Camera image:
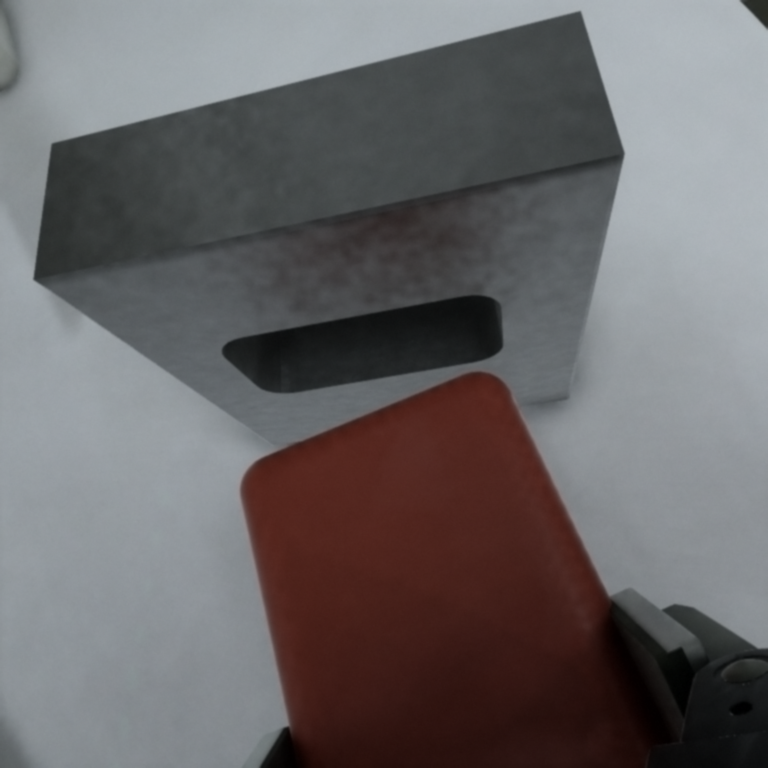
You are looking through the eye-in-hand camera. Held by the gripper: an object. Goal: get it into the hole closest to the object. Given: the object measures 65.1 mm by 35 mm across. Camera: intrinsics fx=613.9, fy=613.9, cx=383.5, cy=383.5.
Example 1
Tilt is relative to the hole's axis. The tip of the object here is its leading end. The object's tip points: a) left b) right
a

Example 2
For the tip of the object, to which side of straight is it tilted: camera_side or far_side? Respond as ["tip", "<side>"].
["tip", "far_side"]
